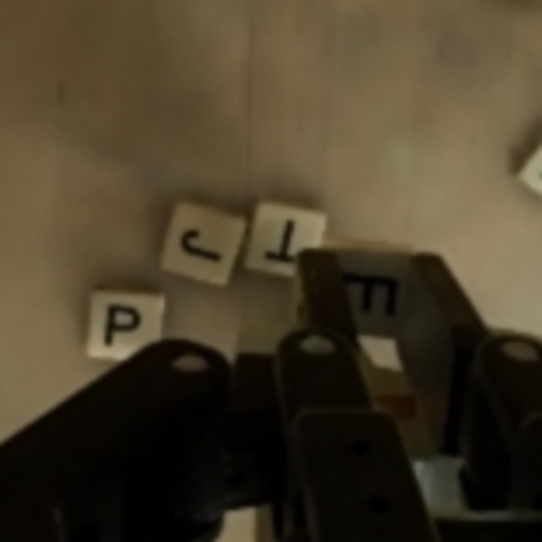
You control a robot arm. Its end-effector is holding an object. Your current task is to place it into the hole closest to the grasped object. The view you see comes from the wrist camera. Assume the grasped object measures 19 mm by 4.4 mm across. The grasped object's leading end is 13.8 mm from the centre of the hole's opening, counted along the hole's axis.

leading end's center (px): (361, 333)
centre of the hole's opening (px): (363, 406)
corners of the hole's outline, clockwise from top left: (299, 394), (417, 395), (430, 419), (305, 418)
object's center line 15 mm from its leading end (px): (367, 263)
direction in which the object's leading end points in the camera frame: [-0.05, 0.96, 0.27]
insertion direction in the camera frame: [-0.04, 0.98, 0.19]
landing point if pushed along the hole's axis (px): (356, 397)

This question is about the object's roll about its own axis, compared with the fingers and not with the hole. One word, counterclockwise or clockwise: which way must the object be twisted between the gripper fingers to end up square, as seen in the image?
counterclockwise

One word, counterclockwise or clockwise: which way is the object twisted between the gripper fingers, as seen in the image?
clockwise

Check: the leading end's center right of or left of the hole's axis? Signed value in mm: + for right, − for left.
-2

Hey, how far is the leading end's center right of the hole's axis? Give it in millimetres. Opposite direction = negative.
-2

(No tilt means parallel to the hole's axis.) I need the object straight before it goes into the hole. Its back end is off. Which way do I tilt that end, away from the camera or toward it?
Away from the camera.

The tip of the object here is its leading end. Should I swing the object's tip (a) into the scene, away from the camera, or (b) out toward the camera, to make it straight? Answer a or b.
b

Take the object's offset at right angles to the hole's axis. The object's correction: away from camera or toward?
Toward the camera.

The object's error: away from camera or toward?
Away from the camera.

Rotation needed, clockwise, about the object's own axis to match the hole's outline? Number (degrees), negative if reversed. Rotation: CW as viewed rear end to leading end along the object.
-12

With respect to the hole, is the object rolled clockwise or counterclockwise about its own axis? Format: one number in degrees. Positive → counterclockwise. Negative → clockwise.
-12
